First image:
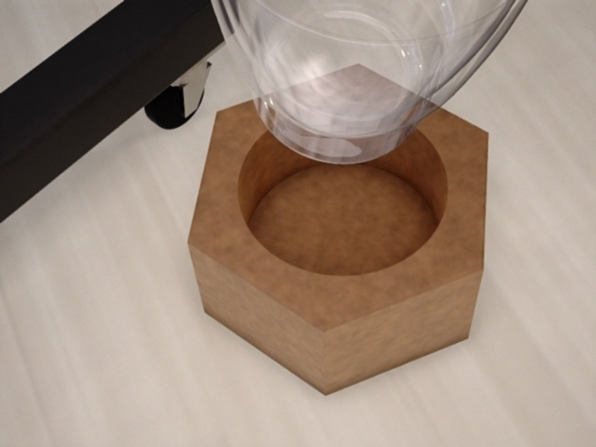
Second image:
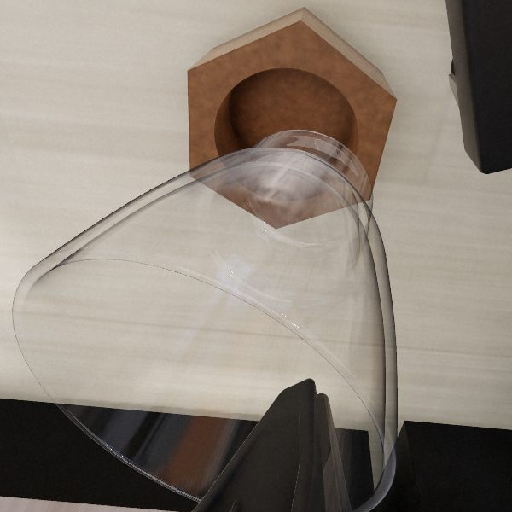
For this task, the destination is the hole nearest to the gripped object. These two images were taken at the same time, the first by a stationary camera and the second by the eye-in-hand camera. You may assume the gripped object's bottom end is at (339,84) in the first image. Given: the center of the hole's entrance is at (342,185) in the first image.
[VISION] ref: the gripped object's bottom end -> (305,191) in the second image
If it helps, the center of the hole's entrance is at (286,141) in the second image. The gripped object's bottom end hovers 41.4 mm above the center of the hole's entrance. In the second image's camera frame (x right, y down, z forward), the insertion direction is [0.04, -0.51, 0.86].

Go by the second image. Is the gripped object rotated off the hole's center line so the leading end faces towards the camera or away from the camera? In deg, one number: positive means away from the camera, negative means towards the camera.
0
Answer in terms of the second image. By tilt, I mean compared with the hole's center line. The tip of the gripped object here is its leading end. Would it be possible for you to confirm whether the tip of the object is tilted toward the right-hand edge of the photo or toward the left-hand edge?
It is tilted toward the right-hand edge.
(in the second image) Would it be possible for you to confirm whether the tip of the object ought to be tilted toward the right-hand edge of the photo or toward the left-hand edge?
It ought to be tilted toward the left-hand edge.
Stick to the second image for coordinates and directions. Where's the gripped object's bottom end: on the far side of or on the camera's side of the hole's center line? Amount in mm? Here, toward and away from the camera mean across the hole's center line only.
4.8 mm to the far side
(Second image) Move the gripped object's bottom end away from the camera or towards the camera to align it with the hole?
towards
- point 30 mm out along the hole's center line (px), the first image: (342,135)
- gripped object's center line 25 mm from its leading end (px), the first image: (346,47)
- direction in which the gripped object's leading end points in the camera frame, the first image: [-0.05, 0.36, 0.93]
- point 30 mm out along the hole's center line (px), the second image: (281,167)
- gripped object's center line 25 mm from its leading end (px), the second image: (289,222)
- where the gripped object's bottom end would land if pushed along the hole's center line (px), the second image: (307,151)
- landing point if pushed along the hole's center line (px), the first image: (340,156)
